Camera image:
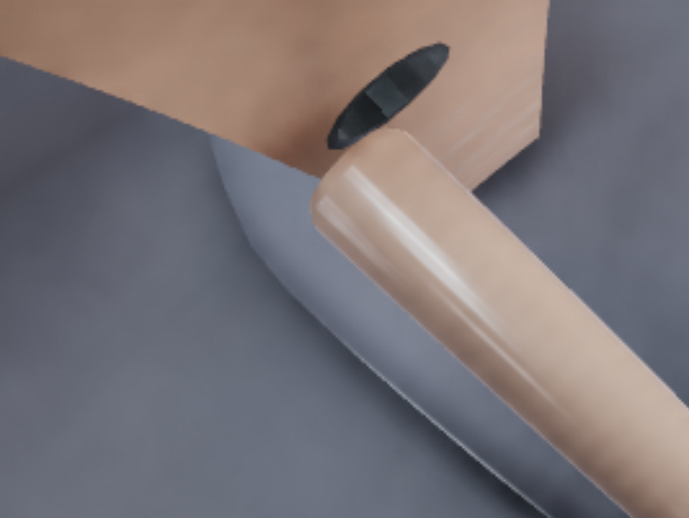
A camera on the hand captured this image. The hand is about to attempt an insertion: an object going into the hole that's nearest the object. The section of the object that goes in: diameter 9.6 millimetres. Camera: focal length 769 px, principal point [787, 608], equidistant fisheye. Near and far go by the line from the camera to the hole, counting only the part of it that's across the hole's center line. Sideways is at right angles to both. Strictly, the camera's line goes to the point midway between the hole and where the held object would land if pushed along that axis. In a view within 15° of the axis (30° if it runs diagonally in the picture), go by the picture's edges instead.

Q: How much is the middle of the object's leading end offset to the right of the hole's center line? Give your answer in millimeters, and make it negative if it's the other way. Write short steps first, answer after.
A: Leading end at [348, 168], hole at [388, 96]
Gap along the axis ≈ 4.8 mm
Pushed straight in, it lands at [310, 125]
Its miss has a component of 77.2 px left
Scale that way ≈ 13.05 px/mm
Offset = 77.2 / 13.05 = 5.9 mm
Final answer: -5.9

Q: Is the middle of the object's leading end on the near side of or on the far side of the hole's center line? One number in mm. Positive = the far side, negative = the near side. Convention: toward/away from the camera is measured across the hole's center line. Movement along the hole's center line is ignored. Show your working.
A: Leading end at [348, 168], hole at [388, 96]
Gap along the axis ≈ 4.8 mm
Pushed straight in, it lands at [310, 125]
Its miss has a component of 29.1 px to the near side
Scale that way ≈ 3.66 px/mm
Offset = 29.1 / 3.66 = 8.0 mm
Final answer: -8.0

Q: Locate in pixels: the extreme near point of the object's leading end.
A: [335, 158]

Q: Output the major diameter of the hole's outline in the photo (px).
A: 130

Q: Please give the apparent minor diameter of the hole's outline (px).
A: 34

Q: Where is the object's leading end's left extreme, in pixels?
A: [303, 217]

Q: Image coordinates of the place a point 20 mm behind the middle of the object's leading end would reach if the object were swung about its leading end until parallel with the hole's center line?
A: [515, 358]
